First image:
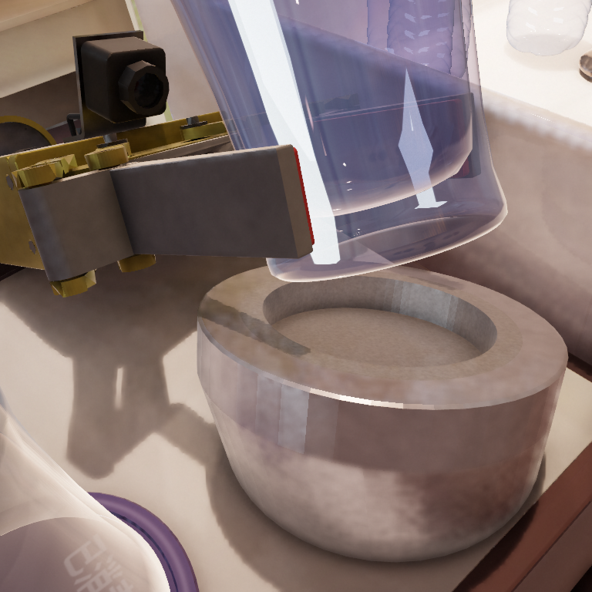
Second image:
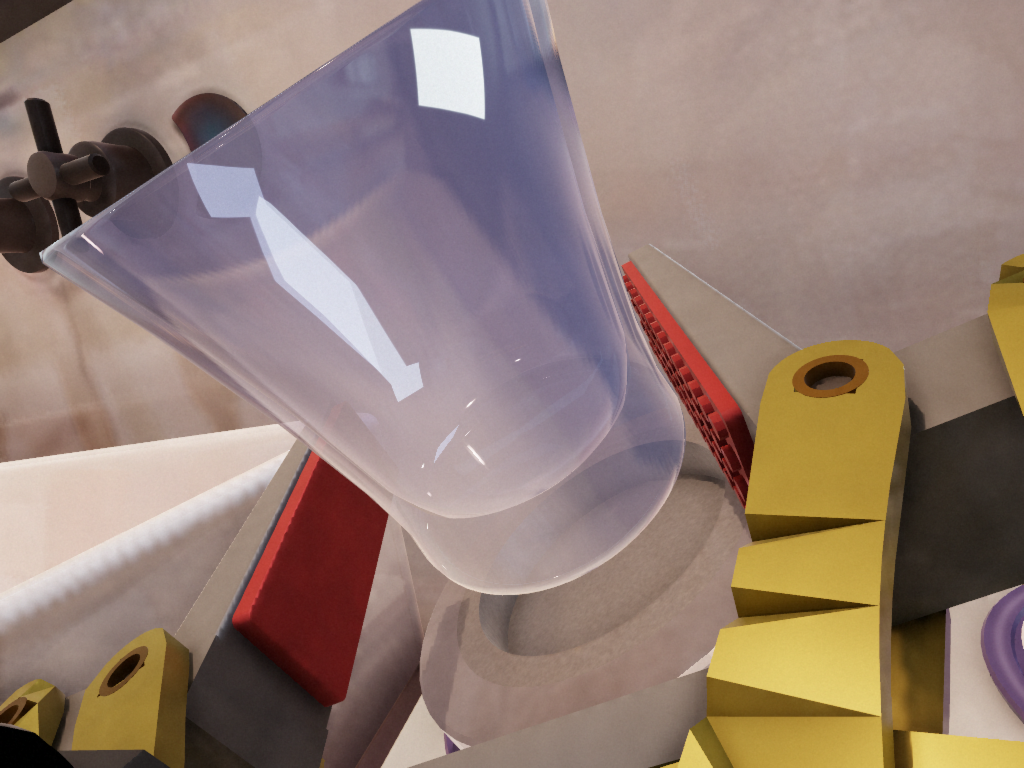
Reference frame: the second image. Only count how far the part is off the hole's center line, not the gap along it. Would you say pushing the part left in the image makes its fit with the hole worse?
No

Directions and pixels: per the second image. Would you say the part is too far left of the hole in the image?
No

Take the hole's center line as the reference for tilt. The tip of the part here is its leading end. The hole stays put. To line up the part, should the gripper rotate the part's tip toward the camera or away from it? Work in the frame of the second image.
Rotate the tip 21° toward the camera.

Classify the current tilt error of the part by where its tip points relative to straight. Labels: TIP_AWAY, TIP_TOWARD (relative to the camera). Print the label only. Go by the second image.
TIP_AWAY

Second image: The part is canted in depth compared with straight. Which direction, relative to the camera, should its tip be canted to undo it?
Toward the camera

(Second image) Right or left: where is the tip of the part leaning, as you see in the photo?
left

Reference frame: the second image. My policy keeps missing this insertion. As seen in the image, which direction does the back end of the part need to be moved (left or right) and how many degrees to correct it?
Left, 2 degrees

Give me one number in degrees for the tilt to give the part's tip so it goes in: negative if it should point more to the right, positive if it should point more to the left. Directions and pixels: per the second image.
-2°
